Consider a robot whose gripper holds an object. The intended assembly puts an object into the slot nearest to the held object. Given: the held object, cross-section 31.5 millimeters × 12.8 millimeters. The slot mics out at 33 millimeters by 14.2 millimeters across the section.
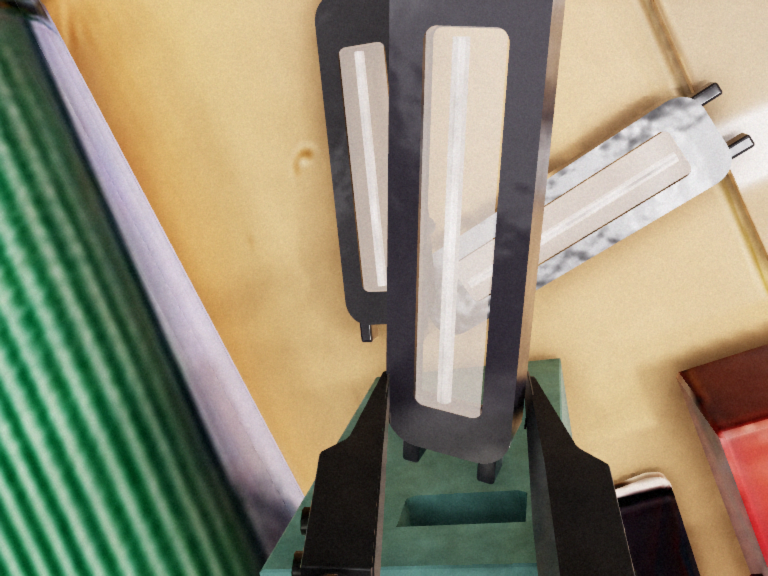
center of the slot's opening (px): (462, 508)
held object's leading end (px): (451, 463)
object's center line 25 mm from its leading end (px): (456, 378)
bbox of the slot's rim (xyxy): [396, 489, 527, 527]
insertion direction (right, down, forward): [0.20, 0.95, 0.24]
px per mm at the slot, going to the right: 3.8
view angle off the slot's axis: 58 degrees
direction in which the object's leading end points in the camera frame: [-0.01, 0.92, 0.40]
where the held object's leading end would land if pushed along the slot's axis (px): (461, 509)
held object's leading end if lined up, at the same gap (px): (453, 462)
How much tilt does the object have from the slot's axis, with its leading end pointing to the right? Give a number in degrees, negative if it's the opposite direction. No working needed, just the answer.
-12
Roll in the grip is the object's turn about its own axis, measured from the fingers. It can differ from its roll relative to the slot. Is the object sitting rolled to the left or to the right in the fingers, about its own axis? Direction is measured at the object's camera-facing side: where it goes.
left
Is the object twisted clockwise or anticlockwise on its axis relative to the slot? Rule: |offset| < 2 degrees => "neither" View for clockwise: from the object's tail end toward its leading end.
clockwise
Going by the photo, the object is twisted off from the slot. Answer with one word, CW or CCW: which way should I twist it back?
CCW
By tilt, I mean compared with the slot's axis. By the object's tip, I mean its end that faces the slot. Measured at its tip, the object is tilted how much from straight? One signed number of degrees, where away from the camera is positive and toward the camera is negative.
+10°
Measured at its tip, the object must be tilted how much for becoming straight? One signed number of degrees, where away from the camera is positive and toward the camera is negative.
-10°
